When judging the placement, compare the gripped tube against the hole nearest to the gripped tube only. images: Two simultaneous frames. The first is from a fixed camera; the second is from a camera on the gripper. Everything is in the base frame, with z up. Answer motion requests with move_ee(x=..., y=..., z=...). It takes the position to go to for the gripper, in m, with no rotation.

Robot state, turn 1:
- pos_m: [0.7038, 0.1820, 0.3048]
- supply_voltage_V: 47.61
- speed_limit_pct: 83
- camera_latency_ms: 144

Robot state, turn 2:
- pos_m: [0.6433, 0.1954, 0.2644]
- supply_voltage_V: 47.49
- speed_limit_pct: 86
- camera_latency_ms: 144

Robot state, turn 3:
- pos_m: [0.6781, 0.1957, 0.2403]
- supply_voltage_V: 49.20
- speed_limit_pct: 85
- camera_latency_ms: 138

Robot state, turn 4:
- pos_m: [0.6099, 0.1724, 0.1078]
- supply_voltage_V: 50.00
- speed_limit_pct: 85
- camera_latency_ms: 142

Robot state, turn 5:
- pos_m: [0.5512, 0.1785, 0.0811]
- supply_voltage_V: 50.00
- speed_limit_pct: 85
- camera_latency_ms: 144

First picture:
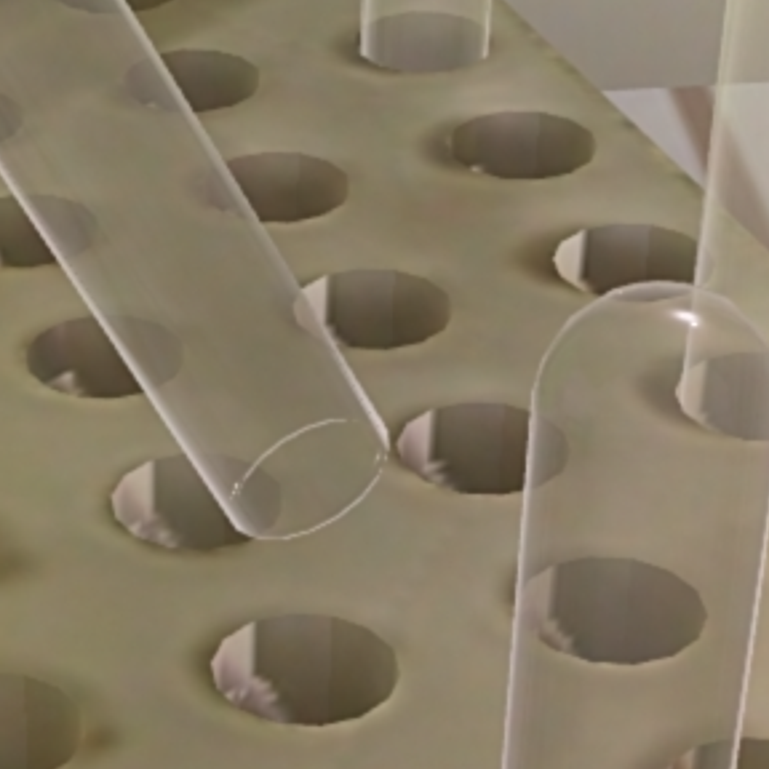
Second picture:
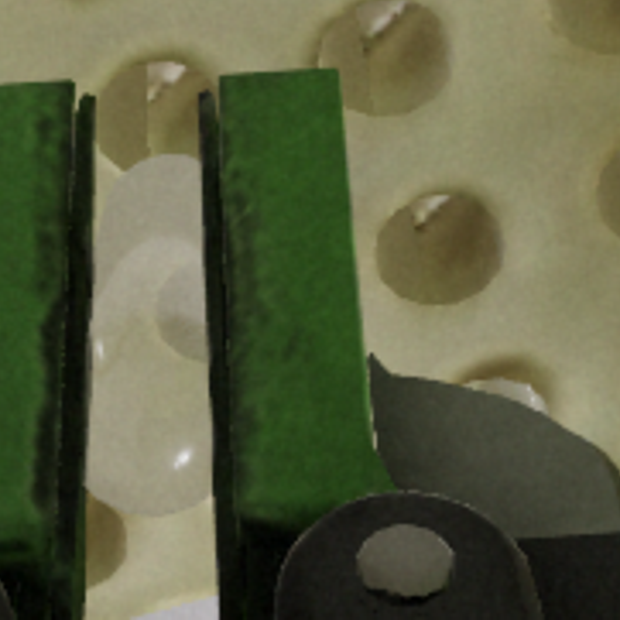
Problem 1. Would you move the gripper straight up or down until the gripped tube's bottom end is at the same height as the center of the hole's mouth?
move_ee(x=0.5512, y=0.1785, z=0.0665)
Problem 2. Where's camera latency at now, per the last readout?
144 ms
